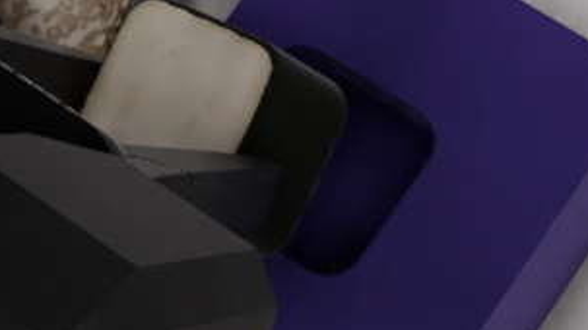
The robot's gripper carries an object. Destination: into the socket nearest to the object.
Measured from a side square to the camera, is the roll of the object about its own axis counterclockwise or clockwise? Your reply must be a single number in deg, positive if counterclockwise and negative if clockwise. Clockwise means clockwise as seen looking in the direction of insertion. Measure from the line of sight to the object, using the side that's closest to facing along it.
0

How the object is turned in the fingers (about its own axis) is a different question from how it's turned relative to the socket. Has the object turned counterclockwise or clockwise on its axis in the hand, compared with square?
counterclockwise

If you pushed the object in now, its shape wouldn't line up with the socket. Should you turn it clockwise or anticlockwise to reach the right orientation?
Turn it clockwise.

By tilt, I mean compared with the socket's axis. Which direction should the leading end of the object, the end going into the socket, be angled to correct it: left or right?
left

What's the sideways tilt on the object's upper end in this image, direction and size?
Left, 15°

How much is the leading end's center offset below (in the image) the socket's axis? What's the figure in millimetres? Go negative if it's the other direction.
+0.9

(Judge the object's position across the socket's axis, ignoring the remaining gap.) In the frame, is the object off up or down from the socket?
down

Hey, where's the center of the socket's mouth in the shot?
(313, 158)

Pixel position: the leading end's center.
(247, 148)

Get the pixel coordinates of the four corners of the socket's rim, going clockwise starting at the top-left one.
(290, 31), (449, 129), (338, 289), (178, 187)

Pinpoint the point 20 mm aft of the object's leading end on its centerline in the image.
(181, 116)

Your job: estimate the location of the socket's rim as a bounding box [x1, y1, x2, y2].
[178, 31, 449, 289]

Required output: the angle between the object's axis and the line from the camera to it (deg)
41°

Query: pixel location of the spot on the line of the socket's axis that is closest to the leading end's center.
(298, 143)

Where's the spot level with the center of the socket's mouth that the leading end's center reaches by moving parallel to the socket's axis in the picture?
(264, 163)

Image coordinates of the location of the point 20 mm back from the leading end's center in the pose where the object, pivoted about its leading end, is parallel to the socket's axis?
(205, 111)

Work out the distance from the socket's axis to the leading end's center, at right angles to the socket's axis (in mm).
10.9 mm
